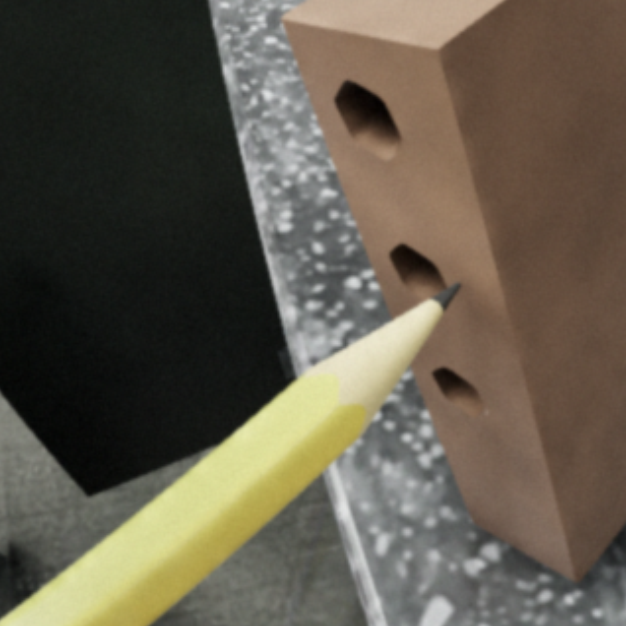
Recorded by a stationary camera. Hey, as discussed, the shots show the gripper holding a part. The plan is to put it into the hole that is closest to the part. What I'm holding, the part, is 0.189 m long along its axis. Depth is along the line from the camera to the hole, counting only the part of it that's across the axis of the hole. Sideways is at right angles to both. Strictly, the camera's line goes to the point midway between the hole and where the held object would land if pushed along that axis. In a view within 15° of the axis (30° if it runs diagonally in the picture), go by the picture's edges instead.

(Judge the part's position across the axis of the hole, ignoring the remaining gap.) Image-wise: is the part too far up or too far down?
Too far down
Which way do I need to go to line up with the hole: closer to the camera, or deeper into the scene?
Deeper into the scene.
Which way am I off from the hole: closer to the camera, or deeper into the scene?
Closer to the camera.
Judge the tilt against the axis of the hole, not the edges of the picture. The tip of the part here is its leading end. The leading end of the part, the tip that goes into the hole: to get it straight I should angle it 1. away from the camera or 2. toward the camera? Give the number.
2
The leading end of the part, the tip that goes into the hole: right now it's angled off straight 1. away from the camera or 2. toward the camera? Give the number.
1
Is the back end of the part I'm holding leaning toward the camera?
Yes.
